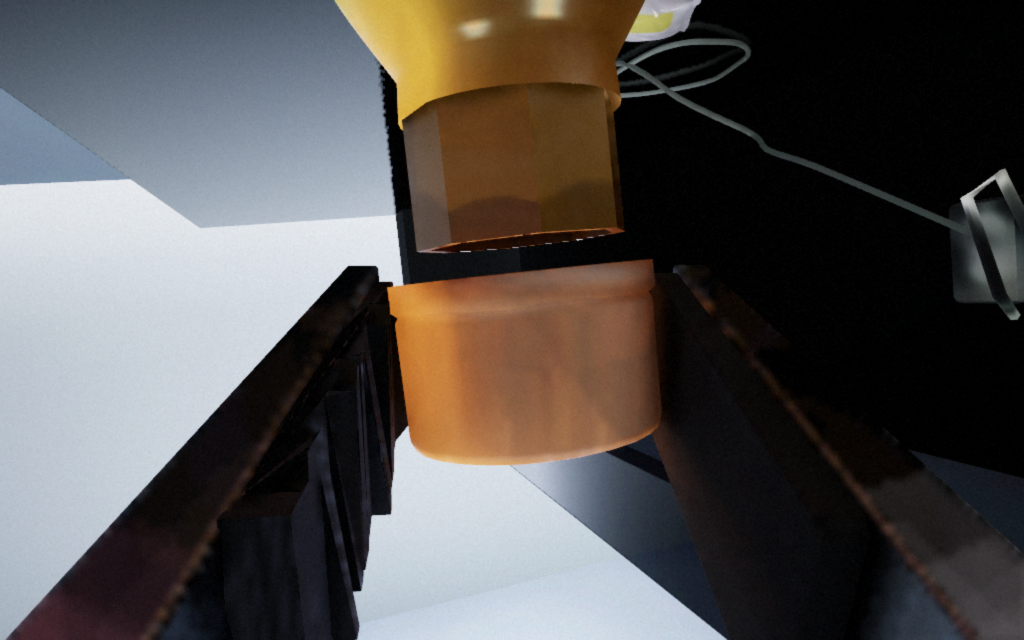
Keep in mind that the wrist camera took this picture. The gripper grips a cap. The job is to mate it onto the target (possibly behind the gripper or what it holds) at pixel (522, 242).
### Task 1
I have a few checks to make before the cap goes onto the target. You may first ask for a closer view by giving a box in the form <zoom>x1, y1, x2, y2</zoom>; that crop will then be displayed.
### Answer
<zoom>400, 120, 790, 510</zoom>
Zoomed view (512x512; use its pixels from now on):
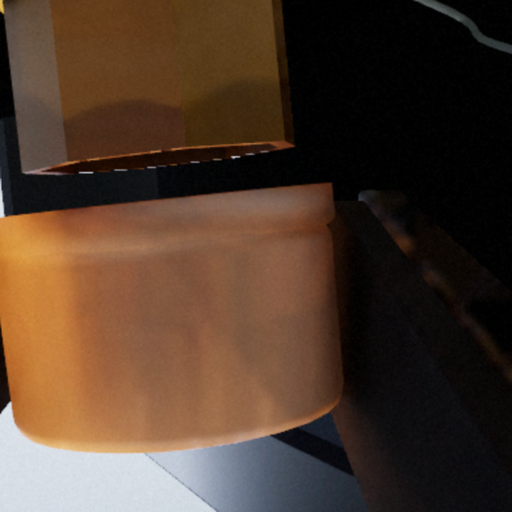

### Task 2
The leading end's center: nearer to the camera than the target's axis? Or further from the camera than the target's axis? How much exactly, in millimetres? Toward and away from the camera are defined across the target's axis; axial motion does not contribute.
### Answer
Unclear from this view: somewhere between 10.0 mm nearer and 0.0 mm. I'd look again from closer, or from another side.

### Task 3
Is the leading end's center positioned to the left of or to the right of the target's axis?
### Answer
left

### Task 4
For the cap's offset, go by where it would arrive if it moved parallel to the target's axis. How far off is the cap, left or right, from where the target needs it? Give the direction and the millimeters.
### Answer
0.7 mm left

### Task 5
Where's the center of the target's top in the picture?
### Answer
(160, 160)

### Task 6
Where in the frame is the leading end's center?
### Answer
(156, 201)

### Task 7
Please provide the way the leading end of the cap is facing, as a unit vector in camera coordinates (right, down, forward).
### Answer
[-0.11, -0.99, -0.06]

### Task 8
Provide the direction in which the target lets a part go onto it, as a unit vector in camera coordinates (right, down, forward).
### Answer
[-0.10, -0.99, -0.07]

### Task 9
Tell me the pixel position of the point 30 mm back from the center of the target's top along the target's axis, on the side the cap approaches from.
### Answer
(191, 475)

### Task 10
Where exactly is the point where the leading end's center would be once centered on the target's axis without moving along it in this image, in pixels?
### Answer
(164, 201)
